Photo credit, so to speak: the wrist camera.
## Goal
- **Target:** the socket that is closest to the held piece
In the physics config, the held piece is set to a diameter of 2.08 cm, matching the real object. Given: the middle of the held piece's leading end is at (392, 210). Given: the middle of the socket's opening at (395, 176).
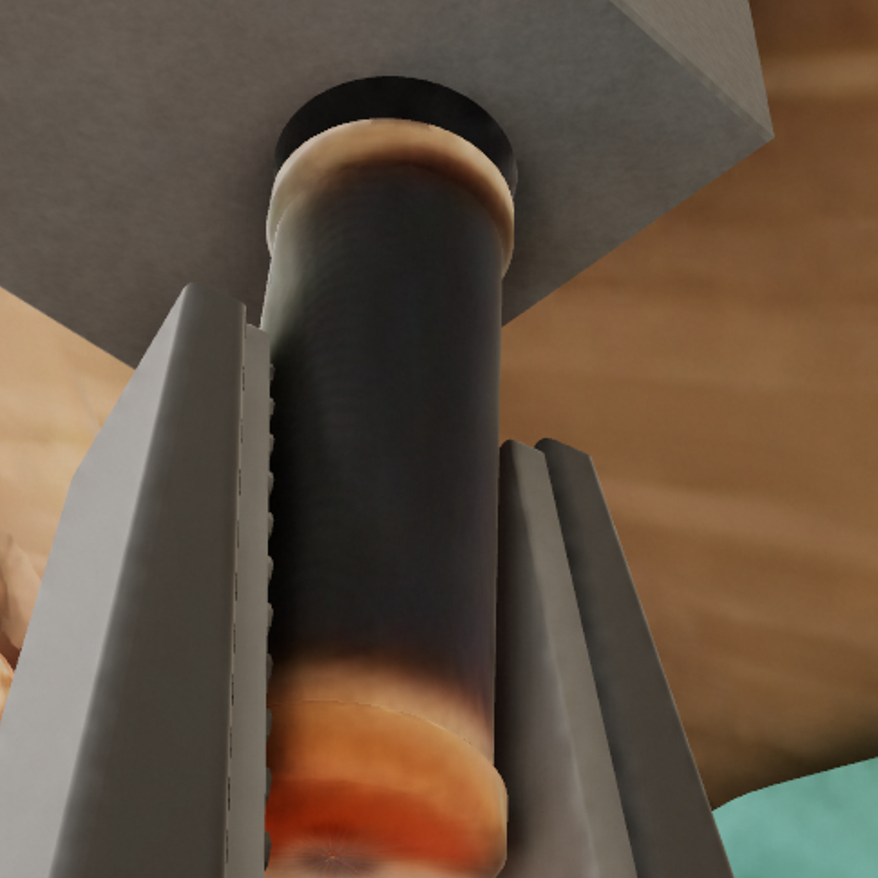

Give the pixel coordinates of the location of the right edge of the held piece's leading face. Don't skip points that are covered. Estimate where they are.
(513, 221)

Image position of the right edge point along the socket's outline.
(516, 187)

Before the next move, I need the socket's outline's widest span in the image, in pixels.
244

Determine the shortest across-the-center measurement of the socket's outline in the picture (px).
188

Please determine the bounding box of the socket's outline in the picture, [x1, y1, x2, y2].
[273, 76, 517, 266]

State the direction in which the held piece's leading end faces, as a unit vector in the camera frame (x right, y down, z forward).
[0.04, -0.70, 0.71]

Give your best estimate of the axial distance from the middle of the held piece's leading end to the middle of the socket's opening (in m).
0.0065

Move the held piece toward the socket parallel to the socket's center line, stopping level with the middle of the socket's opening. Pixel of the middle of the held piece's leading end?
(396, 162)

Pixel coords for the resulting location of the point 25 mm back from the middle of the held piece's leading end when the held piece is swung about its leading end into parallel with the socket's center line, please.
(373, 428)

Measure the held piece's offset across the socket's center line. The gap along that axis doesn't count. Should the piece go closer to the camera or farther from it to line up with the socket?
Farther

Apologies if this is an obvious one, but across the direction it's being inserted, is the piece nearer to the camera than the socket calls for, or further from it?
nearer

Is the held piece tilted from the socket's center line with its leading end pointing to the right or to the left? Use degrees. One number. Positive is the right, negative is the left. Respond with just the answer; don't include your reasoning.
0.3

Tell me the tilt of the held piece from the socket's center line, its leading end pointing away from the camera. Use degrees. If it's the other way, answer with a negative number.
-0.8
